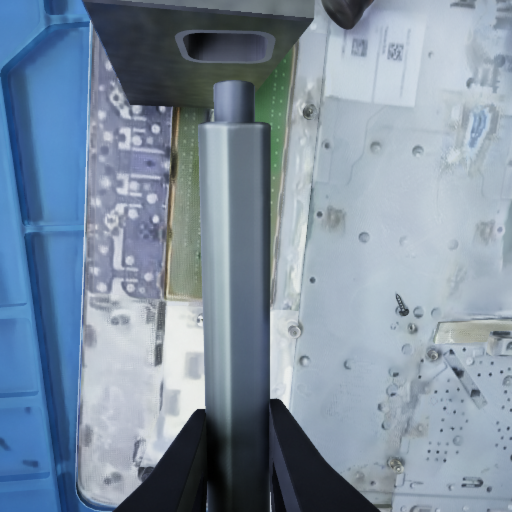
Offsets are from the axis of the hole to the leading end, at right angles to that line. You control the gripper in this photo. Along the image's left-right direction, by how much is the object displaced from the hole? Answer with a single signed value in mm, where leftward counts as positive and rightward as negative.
-1.8 mm

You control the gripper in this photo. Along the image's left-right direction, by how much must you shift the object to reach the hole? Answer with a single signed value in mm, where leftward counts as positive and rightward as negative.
+1.8 mm

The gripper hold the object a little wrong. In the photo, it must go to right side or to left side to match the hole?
Left side
